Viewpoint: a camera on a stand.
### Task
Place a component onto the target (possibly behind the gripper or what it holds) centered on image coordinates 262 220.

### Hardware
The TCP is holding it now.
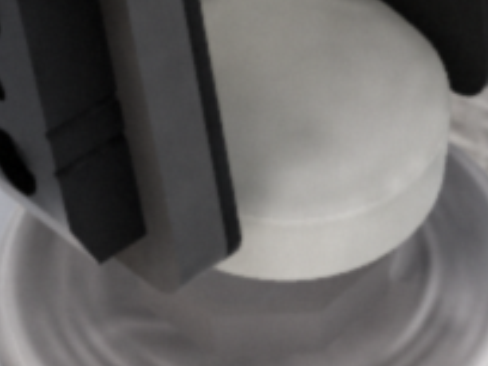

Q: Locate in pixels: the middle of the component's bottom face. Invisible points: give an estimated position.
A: (280, 150)
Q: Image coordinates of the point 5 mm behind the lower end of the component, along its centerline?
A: (283, 113)
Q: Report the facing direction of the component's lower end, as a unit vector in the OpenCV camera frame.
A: [-0.05, 0.71, 0.70]
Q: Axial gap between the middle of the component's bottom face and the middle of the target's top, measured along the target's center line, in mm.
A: 7.2 mm
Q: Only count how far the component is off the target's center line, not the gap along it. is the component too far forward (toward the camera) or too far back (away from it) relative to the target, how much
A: too far back, 2.0 mm
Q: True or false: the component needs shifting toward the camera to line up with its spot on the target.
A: True
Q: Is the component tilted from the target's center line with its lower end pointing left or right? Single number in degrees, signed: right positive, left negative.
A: -3
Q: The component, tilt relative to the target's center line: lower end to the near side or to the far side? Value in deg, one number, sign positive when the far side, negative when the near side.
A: 4
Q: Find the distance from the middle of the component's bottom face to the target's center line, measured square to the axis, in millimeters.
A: 2.7 mm
